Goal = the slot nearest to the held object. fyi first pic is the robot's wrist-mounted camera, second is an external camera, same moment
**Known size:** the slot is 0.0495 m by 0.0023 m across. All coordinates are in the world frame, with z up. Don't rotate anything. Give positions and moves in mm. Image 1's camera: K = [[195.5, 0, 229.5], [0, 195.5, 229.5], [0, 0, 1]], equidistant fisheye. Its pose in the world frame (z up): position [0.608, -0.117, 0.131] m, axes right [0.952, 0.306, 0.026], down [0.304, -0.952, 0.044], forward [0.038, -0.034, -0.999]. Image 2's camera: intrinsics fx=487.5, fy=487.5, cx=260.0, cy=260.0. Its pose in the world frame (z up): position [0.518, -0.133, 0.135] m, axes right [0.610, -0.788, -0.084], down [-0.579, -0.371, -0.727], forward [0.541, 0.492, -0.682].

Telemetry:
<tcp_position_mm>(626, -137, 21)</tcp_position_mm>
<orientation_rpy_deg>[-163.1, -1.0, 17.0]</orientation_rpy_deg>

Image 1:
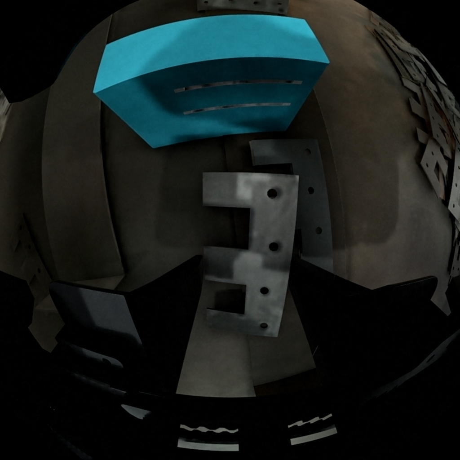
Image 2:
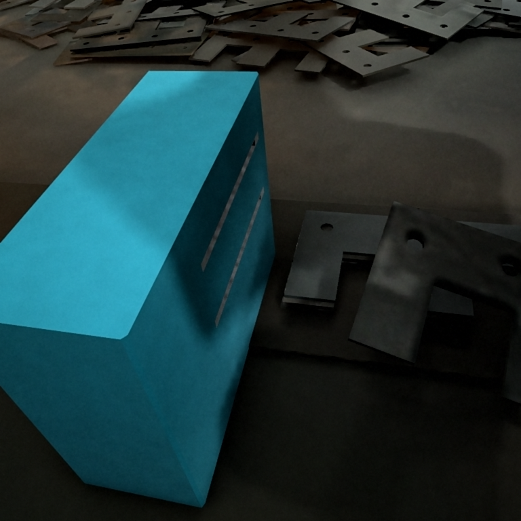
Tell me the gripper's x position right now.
626 mm
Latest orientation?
[-163.1, -1.0, 17.0]
